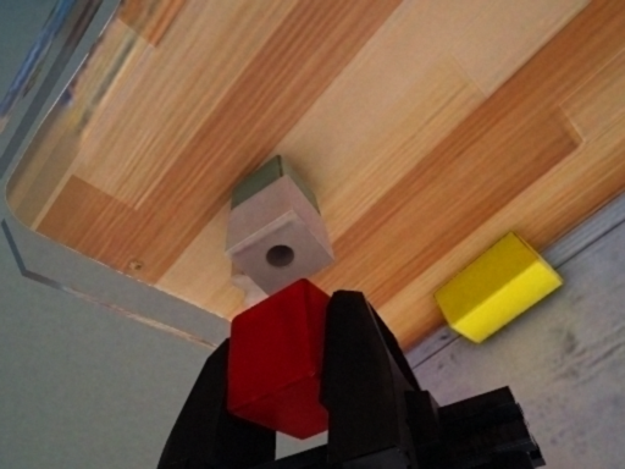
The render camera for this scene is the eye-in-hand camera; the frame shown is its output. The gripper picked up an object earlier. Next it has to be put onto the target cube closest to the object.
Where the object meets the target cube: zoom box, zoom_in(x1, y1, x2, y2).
zoom_in(130, 70, 490, 430)
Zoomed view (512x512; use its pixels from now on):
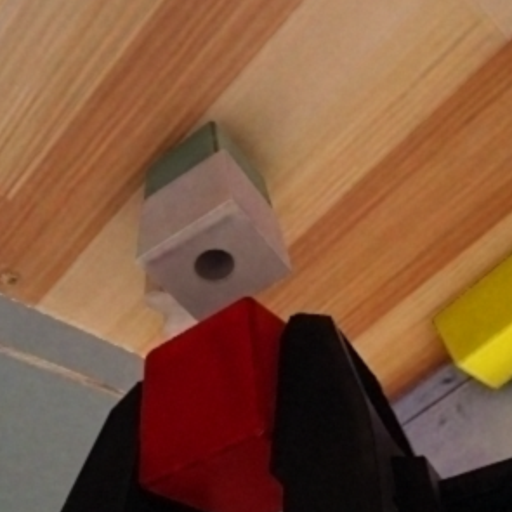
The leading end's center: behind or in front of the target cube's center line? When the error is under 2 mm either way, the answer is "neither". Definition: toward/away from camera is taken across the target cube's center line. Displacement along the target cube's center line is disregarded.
neither
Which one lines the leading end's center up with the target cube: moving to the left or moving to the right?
Left
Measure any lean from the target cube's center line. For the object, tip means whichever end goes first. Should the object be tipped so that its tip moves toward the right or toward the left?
Its tip should move toward the left.
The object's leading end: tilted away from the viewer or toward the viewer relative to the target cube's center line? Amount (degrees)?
Toward, 8.8°
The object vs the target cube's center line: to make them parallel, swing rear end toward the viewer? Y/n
Yes
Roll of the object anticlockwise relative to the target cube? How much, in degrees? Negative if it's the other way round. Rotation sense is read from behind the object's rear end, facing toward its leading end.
5.9
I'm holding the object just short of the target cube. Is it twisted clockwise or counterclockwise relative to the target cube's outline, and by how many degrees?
Counterclockwise, 5.9 degrees.
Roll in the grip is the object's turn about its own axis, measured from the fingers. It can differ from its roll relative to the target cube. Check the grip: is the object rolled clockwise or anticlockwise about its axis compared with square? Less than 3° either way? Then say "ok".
Anticlockwise
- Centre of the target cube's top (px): (216, 268)
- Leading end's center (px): (241, 353)
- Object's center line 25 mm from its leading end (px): (249, 465)
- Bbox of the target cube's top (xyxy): [132, 198, 295, 328]
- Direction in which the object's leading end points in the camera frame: [-0.09, -0.69, 0.72]
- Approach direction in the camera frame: [-0.13, -0.57, 0.81]
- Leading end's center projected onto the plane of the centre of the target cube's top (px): (229, 269)
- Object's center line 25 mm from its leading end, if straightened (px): (255, 453)
